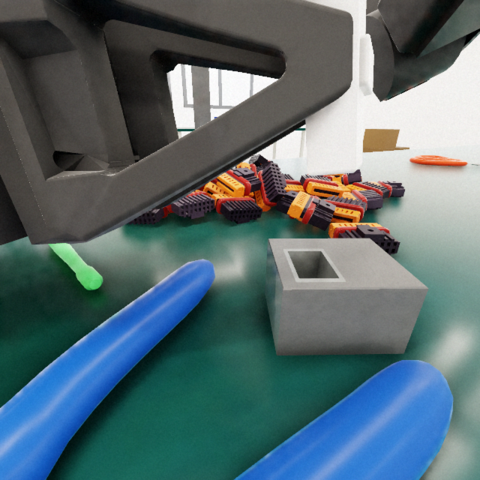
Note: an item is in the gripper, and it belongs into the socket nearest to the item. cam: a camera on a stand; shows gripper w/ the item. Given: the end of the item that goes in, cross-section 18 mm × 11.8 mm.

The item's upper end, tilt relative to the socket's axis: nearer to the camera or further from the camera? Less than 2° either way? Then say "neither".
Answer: Further
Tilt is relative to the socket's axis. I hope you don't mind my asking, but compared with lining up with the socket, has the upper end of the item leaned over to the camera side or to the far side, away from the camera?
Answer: Far side
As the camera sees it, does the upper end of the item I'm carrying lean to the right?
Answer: No
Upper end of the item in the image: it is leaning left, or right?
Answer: left
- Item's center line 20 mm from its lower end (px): (336, 91)
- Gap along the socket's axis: 34 mm
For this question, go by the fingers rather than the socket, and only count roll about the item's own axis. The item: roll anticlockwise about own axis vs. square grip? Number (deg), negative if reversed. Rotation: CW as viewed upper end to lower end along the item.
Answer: -16.2
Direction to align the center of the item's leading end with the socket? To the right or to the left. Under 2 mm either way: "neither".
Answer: Left
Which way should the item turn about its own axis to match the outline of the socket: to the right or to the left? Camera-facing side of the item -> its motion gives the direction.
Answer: Right
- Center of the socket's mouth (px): (311, 263)
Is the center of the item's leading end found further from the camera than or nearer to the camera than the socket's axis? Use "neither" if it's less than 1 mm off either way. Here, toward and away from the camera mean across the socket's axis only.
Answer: Nearer
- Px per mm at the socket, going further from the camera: 1.3
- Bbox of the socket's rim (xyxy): [287, 251, 339, 278]
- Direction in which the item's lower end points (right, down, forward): [0.12, 0.94, 0.31]
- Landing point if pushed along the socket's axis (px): (319, 274)
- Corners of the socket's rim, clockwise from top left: (287, 251), (321, 251), (339, 278), (299, 278)
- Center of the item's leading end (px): (336, 171)
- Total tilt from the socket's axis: 9.9°
